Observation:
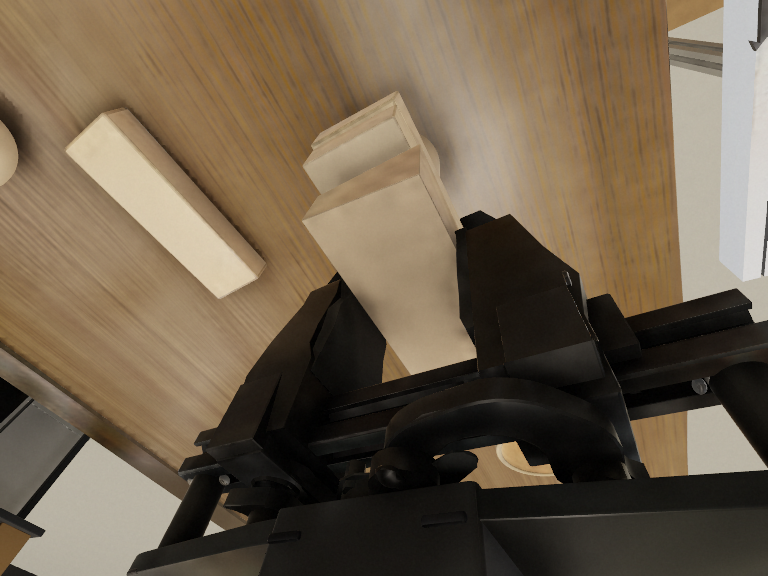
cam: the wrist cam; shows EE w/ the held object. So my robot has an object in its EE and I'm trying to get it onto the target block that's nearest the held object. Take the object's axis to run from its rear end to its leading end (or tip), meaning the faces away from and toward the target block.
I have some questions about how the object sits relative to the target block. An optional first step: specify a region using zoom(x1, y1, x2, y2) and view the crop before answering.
zoom(220, 40, 580, 400)
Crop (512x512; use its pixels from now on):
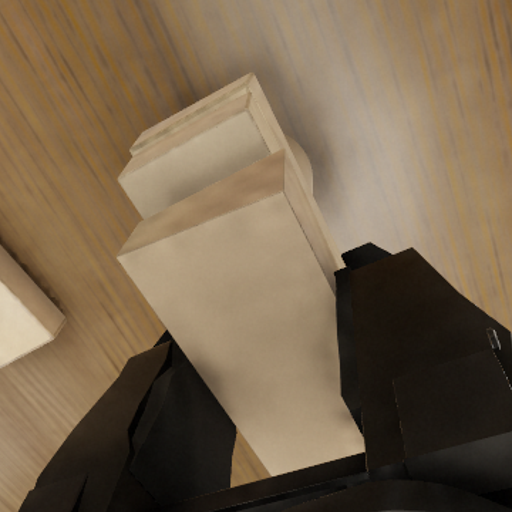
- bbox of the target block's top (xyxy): [113, 101, 371, 393]
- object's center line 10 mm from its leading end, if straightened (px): (282, 355)
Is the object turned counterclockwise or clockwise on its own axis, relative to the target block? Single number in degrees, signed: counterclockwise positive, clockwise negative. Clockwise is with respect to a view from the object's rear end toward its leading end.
-1.0
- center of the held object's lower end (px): (284, 324)
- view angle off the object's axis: 32.7 degrees
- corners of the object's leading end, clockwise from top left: (138, 221), (284, 146), (406, 410), (284, 446)
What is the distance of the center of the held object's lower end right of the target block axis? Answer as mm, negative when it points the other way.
+7.8
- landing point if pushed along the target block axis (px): (287, 285)
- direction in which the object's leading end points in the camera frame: [0.11, -0.58, 0.81]
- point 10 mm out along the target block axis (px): (248, 295)
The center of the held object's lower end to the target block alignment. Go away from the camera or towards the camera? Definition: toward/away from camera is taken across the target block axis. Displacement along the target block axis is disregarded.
towards
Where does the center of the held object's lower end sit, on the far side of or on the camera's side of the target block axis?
far side
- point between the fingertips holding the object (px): (281, 332)
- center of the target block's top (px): (252, 272)
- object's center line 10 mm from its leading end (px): (282, 354)
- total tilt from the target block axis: 0.6 degrees
